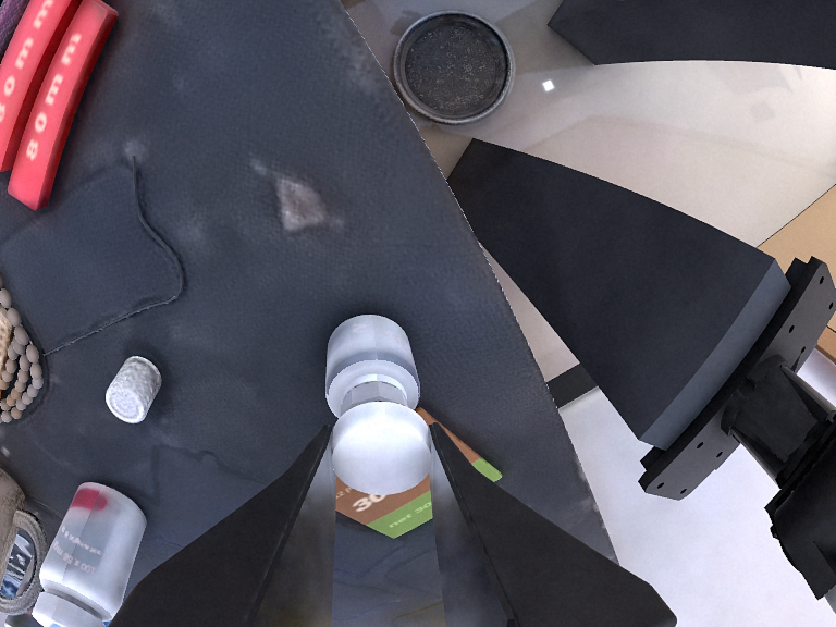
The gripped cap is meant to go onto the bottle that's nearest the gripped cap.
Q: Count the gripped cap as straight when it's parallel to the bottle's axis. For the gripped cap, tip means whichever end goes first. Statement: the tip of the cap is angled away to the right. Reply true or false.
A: true

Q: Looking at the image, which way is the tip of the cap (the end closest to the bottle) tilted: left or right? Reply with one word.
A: right

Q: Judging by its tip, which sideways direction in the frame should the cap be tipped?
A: Left

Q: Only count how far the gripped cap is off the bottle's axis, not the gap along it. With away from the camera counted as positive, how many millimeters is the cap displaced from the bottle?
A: -5 mm

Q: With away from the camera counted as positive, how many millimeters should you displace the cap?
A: 5 mm

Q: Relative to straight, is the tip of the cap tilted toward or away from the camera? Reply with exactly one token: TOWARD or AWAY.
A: AWAY

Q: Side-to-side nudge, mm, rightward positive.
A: -1 mm

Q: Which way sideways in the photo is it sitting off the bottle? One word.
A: right
